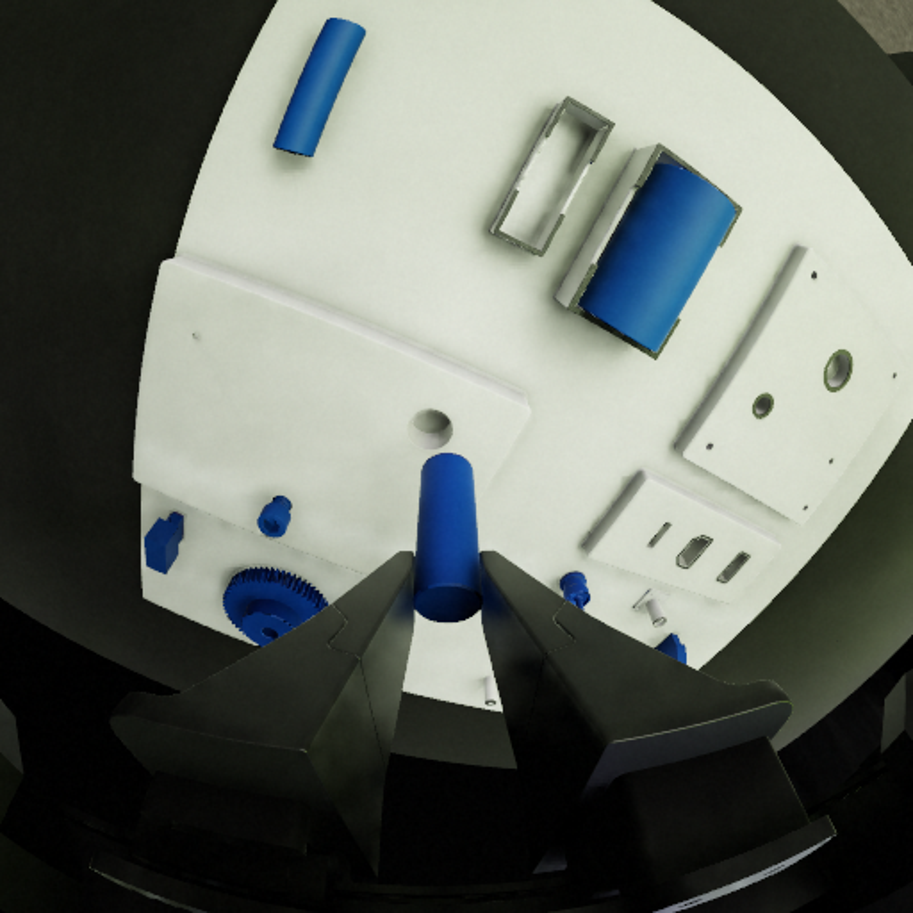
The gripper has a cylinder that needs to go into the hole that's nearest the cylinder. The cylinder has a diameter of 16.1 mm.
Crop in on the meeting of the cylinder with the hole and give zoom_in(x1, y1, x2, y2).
zoom_in(320, 380, 620, 680)
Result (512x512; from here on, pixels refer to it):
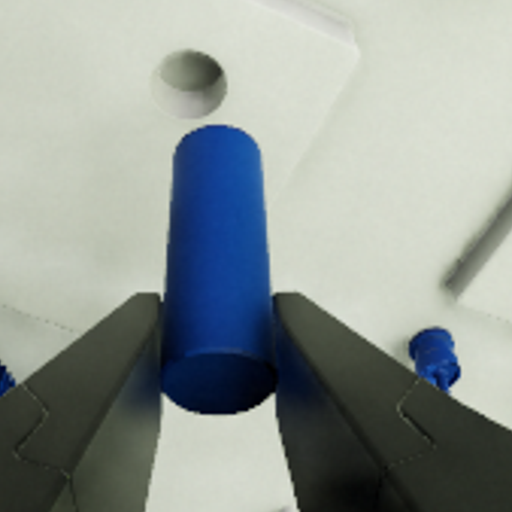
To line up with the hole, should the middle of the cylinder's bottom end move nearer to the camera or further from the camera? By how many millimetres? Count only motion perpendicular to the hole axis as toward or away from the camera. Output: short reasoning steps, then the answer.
Leading end at [217, 158], hole at [188, 85]
Gap along the axis ≈ 32.3 mm
Pushed straight in, it lands at [217, 79]
Its miss has a component of 7.3 px nearer to the camera
Scale that way ≈ 4.15 px/mm
Offset = 7.3 / 4.15 = 1.8 mm
=> 1.8 mm further
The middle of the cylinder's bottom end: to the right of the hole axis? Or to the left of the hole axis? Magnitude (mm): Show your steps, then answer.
Leading end at [217, 158], hole at [188, 85]
Gap along the axis ≈ 32.3 mm
Pushed straight in, it lands at [217, 79]
Its miss has a component of 29.1 px to the right
Scale that way ≈ 4.6 px/mm
Offset = 29.1 / 4.6 = 6.3 mm
=> 6.3 mm right
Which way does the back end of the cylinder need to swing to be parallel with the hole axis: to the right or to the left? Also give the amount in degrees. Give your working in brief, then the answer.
Leading end at [217, 158]
30 mm back along its center line: [217, 282]
If it were straight, that would be at [218, 265]
The difference has a component of 0.7 px to the right
At about 6.66 px/mm, that's 0.7 / 6.66 = 0.1 mm
Its back end leans asin(0.1 / 30) = 0° that way
=> 0°
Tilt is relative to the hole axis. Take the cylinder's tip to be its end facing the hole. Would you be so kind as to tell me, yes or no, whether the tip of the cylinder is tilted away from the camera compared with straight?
No
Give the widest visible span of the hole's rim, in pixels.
77
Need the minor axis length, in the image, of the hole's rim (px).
69
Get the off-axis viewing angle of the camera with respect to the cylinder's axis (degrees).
38
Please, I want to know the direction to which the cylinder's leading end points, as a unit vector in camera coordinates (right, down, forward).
[-0.02, -0.59, 0.81]
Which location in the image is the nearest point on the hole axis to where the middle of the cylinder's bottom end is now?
[182, 165]
